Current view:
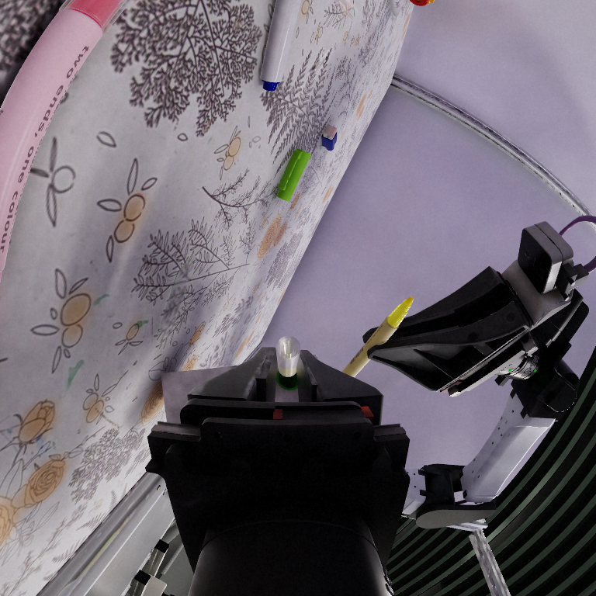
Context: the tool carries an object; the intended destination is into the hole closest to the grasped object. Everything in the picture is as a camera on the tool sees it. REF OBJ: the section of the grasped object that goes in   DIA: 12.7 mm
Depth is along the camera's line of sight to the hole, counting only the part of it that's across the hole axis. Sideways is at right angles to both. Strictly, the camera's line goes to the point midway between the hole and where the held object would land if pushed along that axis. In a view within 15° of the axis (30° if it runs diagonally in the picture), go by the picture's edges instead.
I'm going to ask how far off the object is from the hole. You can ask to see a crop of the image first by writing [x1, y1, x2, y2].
[250, 310, 350, 410]
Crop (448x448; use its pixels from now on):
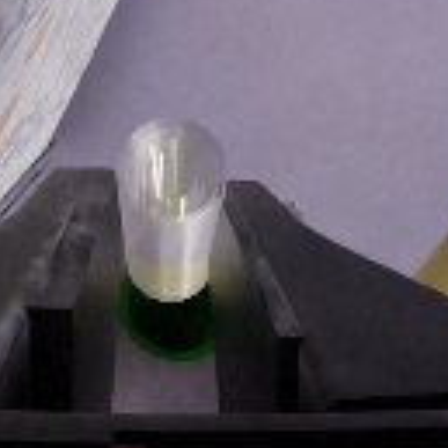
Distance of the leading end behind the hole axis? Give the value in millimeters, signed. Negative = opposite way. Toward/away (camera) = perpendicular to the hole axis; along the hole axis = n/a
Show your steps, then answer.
Leading end at [169, 261], hole at [174, 308]
Gap along the axis ≈ 9.5 mm
Pushed straight in, it lands at [153, 289]
Its miss has a component of 5.5 px away from the viewer
Scale that way ≈ 5.73 px/mm
Offset = 5.5 / 5.73 = 1.0 mm
So: +1.0
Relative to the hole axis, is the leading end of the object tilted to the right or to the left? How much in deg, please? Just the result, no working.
7 degrees right
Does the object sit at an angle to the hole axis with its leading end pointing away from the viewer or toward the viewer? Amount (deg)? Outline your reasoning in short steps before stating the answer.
Leading end at [169, 261]
30 mm back along its center line: [171, 193]
If it were straight, that would be at [231, 154]
The difference has a component of 57.7 px toward the viewer
At about 6.51 px/mm, that's 57.7 / 6.51 = 8.9 mm
Its rear end leans asin(8.9 / 30) = 17° that way, so its leading end points away from the viewer
So: 17 degrees away
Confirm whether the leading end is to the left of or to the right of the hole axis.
left
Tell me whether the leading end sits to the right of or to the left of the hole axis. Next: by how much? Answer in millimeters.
4.2 mm left
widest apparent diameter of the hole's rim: 96 px
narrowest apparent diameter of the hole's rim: 82 px
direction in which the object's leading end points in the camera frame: [-0.04, 0.49, 0.87]
